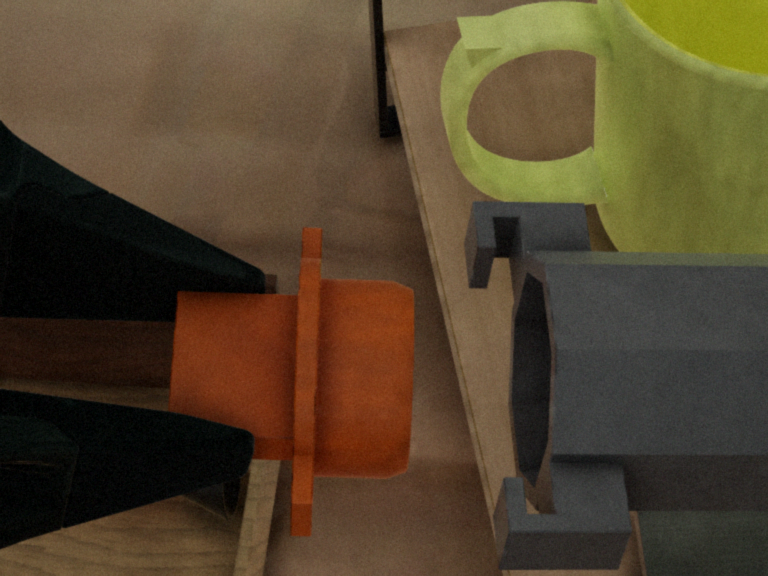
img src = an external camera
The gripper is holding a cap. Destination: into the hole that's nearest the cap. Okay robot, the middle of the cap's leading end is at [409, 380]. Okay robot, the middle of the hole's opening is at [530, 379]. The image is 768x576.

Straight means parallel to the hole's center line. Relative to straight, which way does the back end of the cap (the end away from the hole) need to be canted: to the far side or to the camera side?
Camera side
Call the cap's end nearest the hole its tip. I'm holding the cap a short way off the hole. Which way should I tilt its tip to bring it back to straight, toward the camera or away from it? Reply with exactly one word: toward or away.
away
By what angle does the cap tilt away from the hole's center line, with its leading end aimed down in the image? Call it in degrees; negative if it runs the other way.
1
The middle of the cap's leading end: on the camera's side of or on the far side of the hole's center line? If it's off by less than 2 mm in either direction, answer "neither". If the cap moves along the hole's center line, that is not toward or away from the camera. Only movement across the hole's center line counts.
neither
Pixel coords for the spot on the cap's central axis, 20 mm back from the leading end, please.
[306, 376]
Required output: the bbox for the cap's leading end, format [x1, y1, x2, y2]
[405, 286, 414, 474]
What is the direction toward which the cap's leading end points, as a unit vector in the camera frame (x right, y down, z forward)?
[1.00, 0.03, 0.02]
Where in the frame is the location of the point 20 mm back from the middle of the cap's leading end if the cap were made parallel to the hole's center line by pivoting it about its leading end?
[307, 379]
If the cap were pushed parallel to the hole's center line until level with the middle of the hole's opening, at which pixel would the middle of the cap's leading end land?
[530, 381]
